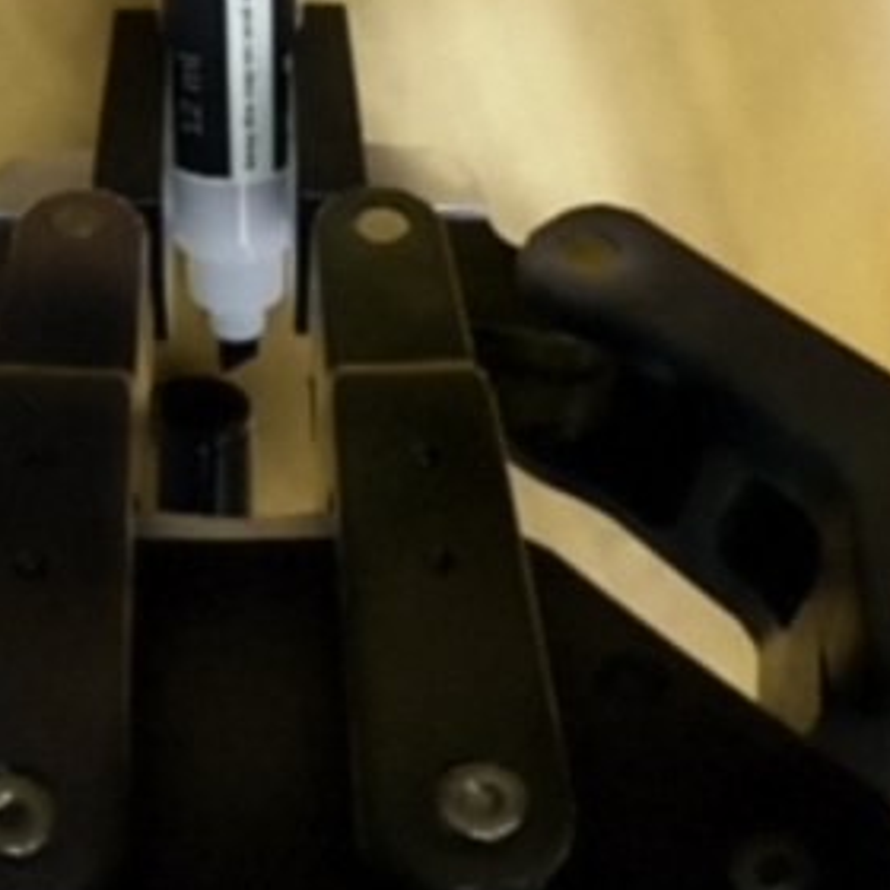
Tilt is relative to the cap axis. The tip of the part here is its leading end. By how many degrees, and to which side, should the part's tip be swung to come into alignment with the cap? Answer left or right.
4.9 degrees, left
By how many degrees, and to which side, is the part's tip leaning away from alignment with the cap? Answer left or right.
4.9 degrees, right
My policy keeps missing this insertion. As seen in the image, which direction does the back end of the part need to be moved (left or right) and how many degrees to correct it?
Right, 4.9 degrees
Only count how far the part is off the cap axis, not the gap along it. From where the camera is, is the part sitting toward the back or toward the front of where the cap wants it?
front
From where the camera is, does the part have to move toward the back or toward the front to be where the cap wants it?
back
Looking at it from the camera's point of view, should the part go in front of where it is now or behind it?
behind
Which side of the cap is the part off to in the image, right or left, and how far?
Right, 4 mm
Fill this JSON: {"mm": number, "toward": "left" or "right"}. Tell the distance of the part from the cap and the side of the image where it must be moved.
{"mm": 4, "toward": "left"}
